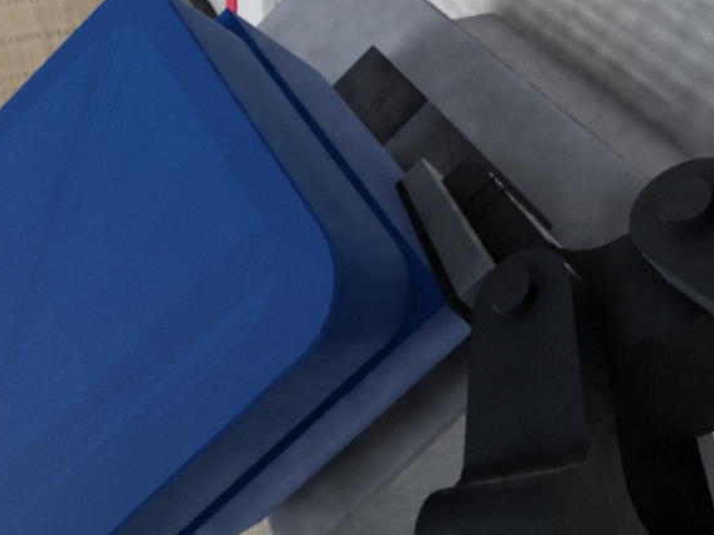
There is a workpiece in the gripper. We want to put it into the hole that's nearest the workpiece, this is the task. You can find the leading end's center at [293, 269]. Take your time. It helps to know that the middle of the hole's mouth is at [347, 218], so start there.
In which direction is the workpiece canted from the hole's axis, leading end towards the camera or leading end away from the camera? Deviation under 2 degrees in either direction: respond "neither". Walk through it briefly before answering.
Leading end at [293, 269]
50 mm back along its center line: [116, 254]
If it were straight, that would be at [98, 204]
The difference has a component of 32.7 px towards the camera
At about 3.97 px/mm, that's 32.7 / 3.97 = 8.2 mm
Its tail end leans asin(8.2 / 50) = 9° that way, so its leading end points away from the camera
Final answer: away
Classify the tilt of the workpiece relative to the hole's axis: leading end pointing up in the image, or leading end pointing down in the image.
up
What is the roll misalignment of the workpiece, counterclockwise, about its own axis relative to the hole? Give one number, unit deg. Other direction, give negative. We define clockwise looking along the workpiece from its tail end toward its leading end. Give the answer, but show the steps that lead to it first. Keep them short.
Across its leading end, its midline runs from [227, 161] to [381, 413]
Matched to the hole, that would run from [226, 163] to [384, 411]
So it's rolled about 1° clockwise
Final answer: -1
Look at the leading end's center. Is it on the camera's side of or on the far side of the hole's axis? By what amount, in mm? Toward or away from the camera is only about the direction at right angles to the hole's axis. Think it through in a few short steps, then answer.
Leading end at [293, 269], hole at [347, 218]
Gap along the axis ≈ 7.8 mm
Pushed straight in, it lands at [314, 276]
Its miss has a component of 10.7 px away from the camera
Scale that way ≈ 3.66 px/mm
Offset = 10.7 / 3.66 = 2.9 mm
Final answer: far side, 2.9 mm
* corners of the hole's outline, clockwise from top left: [373, 44], [554, 225], [311, 457], [206, 213]
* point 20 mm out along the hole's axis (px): [294, 192]
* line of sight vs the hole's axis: 35 degrees
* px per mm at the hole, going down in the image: 4.6
